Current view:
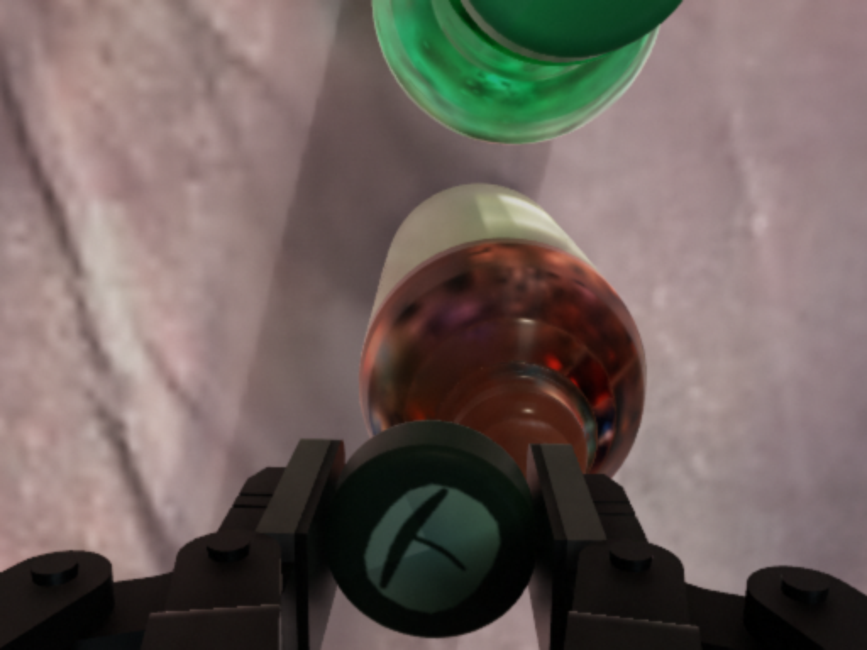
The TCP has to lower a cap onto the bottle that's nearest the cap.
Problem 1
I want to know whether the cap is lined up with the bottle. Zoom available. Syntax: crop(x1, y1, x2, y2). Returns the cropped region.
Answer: crop(270, 210, 710, 650)
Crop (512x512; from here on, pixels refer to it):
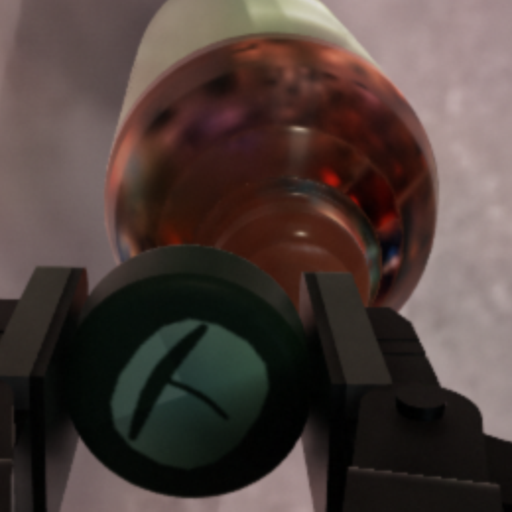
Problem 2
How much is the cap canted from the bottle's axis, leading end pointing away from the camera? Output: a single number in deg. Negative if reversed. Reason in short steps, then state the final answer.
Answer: If it were straight, the cap would be seen about 26° from end-on
It's seen about 23° from end-on
Its back end leans 26 - 23 = 3° closer to the camera, so its leading end points farther from the camera
=> 3
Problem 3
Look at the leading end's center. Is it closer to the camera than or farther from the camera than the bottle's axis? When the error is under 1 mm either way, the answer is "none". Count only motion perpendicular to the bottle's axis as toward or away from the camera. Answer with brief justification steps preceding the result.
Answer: Leading end at (192, 346), bottle at (292, 303)
Gap along the axis ≈ 22.9 mm
Pushed straight on, it lands at (193, 279)
Its miss has a component of 32.0 px closer to the camera
Scale that way ≈ 5.95 px/mm
Offset = 32.0 / 5.95 = 5.4 mm
=> closer
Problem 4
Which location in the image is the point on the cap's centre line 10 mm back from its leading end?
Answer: (191, 377)
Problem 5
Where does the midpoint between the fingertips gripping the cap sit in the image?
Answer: (192, 352)
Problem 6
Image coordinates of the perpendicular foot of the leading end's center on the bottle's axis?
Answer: (305, 373)
